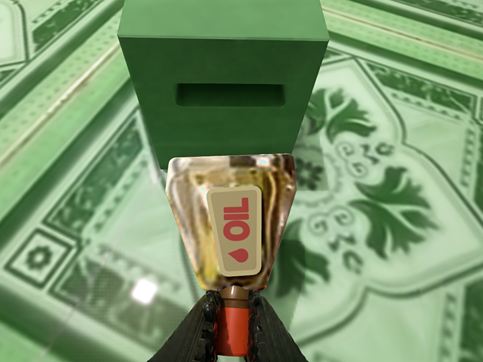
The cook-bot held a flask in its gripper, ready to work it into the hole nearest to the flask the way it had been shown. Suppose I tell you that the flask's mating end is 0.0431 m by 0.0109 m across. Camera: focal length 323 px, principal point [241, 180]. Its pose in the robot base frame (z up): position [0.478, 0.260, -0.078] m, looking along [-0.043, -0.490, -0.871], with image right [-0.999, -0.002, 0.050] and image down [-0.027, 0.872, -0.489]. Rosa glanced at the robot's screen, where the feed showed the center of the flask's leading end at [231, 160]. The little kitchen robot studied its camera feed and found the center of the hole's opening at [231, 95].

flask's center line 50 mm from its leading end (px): [236, 315]
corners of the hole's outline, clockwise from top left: [172, 83], [289, 84], [284, 106], [176, 106]
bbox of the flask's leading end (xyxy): [168, 151, 294, 169]
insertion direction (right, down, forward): [-0.04, -0.87, 0.49]
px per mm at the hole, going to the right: 2.5
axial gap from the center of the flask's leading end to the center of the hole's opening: 0.031 m
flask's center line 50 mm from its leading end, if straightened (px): [236, 314]
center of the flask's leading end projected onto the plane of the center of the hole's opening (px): [230, 94]
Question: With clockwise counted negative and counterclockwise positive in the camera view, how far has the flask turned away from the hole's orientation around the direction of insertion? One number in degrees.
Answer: +3°
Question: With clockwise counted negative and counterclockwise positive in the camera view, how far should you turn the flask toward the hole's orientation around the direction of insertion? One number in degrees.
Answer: -3°
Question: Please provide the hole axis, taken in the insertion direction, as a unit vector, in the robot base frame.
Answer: [0.04, -1.00, 0.00]
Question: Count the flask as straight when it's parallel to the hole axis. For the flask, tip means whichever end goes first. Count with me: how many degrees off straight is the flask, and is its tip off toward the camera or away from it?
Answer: 5 degrees, toward the camera.
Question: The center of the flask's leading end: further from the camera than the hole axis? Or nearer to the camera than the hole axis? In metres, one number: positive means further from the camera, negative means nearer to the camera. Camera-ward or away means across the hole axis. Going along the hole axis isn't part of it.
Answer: -0.001
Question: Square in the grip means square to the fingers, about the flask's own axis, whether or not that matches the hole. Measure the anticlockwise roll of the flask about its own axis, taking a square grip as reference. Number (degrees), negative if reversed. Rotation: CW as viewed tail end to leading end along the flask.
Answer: 2
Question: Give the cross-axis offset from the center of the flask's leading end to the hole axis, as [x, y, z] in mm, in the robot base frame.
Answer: [-0.5, 0.0, -0.6]
